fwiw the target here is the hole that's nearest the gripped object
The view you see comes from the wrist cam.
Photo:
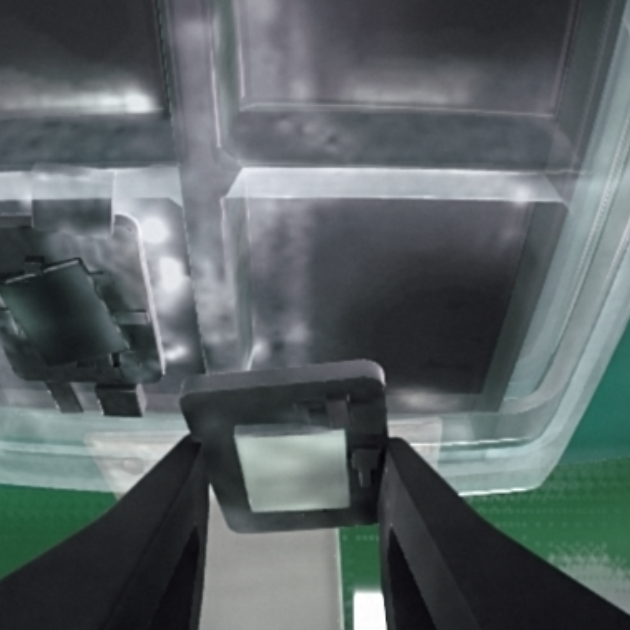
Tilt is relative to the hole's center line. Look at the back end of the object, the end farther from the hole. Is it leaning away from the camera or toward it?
Toward it

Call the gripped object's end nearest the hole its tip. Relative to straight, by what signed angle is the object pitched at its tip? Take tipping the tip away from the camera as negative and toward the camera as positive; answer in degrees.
-6°

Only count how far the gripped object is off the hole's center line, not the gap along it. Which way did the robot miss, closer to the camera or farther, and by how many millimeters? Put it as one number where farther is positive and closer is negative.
+8.5 mm

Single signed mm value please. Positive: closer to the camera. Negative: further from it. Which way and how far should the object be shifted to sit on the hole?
8.5

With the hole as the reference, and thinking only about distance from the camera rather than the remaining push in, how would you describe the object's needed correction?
Closer to the camera

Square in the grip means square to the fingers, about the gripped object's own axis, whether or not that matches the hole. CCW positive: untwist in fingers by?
-9°

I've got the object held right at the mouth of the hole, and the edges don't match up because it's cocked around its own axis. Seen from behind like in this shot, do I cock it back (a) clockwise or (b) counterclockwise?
a

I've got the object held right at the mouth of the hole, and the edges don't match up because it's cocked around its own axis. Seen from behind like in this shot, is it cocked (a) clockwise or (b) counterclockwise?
b

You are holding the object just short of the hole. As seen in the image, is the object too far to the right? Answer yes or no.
No

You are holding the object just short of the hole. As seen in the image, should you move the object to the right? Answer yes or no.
Yes

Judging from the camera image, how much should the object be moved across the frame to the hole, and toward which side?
14.6 mm toward the right
